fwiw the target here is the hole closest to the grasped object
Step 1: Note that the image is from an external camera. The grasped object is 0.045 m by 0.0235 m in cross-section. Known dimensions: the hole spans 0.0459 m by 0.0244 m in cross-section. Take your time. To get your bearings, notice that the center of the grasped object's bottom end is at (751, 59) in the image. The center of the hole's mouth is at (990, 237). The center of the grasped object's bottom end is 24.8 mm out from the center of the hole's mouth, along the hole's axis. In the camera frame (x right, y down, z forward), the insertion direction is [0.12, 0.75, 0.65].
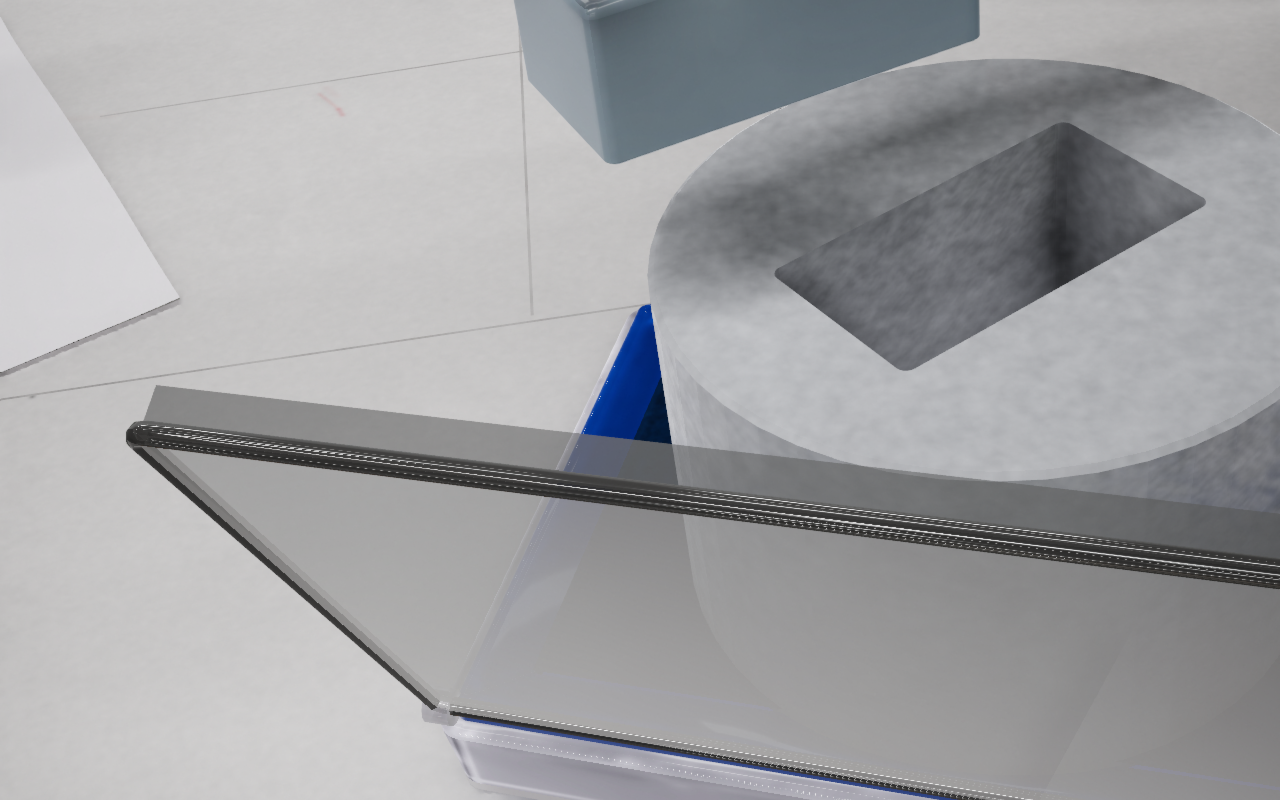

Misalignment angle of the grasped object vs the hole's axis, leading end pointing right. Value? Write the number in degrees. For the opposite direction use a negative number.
0
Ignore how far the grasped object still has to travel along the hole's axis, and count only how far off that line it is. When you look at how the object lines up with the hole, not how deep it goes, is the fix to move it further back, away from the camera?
No
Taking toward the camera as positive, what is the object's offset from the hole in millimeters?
-2.0 mm
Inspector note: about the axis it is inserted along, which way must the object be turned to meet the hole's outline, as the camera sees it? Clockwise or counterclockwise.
counterclockwise
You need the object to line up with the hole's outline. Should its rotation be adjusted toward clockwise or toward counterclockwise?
It should be adjusted toward counterclockwise.
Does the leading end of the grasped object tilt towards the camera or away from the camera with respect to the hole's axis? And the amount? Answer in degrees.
Towards, 3 deg
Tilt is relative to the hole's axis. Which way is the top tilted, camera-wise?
Away from the camera.
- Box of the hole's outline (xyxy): [769, 119, 1211, 374]
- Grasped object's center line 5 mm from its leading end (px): (747, 17)
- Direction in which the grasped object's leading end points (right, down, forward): [0.12, 0.78, 0.61]
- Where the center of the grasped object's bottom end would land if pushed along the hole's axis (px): (769, 240)
